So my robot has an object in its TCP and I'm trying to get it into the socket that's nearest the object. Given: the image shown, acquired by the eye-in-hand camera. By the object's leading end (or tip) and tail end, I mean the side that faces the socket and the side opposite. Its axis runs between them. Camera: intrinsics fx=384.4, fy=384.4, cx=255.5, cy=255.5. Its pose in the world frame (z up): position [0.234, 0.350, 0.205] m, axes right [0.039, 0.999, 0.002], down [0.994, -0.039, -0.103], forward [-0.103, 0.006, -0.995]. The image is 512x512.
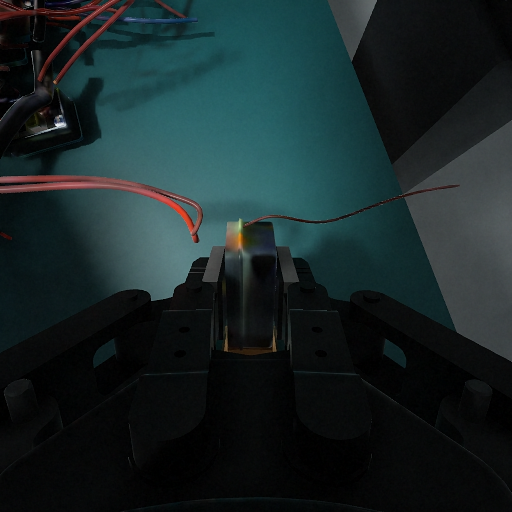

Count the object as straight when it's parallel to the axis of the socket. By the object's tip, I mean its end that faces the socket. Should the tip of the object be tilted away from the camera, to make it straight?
No
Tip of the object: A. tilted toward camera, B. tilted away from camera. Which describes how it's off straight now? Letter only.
B
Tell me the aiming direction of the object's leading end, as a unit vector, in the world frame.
[0.77, -0.04, -0.63]
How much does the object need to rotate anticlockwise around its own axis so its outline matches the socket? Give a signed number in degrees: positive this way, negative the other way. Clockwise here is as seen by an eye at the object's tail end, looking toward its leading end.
-1
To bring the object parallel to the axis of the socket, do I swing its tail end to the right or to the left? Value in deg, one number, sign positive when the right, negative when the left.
0
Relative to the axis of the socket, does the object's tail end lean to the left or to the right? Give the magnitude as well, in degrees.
0°
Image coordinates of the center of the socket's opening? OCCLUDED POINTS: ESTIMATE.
(250, 341)
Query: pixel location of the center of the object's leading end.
(249, 330)
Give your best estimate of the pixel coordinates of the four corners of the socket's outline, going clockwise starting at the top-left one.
(227, 326), (272, 325), (277, 358), (222, 359)
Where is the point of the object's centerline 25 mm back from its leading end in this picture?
(249, 283)
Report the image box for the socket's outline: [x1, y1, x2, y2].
[222, 325, 277, 359]
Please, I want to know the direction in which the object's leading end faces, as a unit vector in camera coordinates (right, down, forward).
[-0.01, 0.83, 0.55]
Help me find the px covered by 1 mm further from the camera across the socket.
1.1
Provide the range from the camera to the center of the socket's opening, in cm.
17.0 cm
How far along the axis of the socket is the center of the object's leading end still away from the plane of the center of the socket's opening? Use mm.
5.3 mm
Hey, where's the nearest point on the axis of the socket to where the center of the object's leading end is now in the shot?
(250, 329)
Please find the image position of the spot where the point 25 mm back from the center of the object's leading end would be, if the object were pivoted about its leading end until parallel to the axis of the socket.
(249, 274)
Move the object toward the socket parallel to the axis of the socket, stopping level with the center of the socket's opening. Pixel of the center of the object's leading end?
(249, 341)
